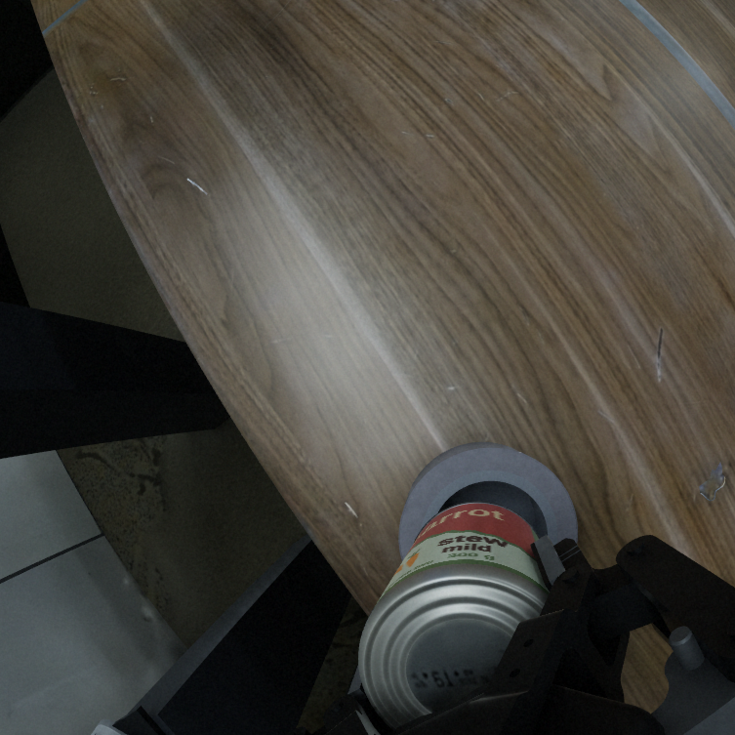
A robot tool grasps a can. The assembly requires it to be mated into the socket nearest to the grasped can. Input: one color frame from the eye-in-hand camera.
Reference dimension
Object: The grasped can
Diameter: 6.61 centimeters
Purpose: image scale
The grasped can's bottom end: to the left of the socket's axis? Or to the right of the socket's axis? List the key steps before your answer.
Leading end at (477, 568), socket at (490, 539)
Gap along the axis ≈ 48.1 mm
Pushed straight in, it lands at (470, 542)
Its miss has a component of 19.2 px left
Scale that way ≈ 1.75 px/mm
Offset = 19.2 / 1.75 = 11.0 mm
=> left
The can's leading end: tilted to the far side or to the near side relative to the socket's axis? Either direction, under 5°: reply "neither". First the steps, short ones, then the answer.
Leading end at (477, 568)
50 mm back along its center line: (473, 608)
If it were straight, that would be at (488, 609)
The difference has a component of 5.5 px to the near side
At about 2.38 px/mm, that's 5.5 / 2.38 = 2.3 mm
Its tail end leans asin(2.3 / 50) = 3° that way, so its leading end points to the far side
=> neither
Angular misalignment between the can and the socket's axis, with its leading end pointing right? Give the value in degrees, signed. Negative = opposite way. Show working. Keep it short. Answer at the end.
Leading end at (477, 568)
50 mm back along its center line: (473, 608)
If it were straight, that would be at (488, 609)
The difference has a component of 14.0 px left
At about 2.61 px/mm, that's 14.0 / 2.61 = 5.4 mm
Its tail end leans asin(5.4 / 50) = 6° that way, so its leading end points right
=> 6
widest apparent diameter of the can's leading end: 137 px
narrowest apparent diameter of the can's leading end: 130 px
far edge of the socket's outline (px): (507, 590)
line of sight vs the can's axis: 18°
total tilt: 7°
